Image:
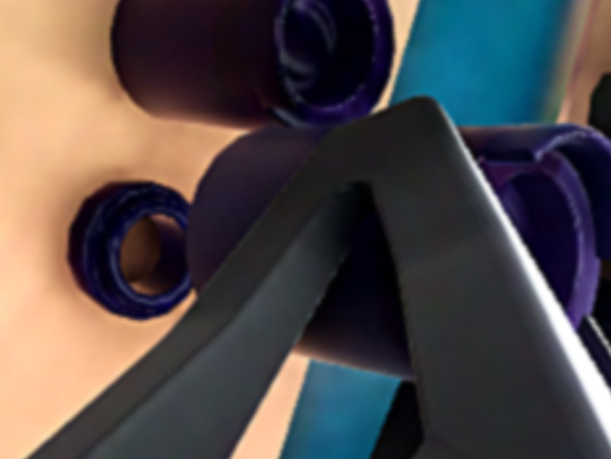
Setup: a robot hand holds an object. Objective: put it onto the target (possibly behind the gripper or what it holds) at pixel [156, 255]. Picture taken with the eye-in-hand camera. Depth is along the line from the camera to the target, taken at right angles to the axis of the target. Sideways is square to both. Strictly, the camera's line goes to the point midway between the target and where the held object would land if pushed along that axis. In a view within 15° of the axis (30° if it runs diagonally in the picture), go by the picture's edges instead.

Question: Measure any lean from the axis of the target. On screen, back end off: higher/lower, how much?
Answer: Higher, 4°
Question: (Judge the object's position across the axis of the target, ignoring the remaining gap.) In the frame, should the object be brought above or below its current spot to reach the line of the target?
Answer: Below
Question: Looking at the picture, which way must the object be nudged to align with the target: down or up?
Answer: Down
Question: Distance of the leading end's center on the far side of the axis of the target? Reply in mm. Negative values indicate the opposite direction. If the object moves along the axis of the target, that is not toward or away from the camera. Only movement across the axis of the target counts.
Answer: -8.4
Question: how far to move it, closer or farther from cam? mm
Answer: farther, 8.4 mm
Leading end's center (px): [272, 237]
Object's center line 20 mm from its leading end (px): [377, 249]
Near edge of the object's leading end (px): [185, 210]
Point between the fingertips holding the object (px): [444, 195]
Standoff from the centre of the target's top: 41.0 mm
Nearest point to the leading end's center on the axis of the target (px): [304, 301]
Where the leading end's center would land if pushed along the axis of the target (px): [128, 200]
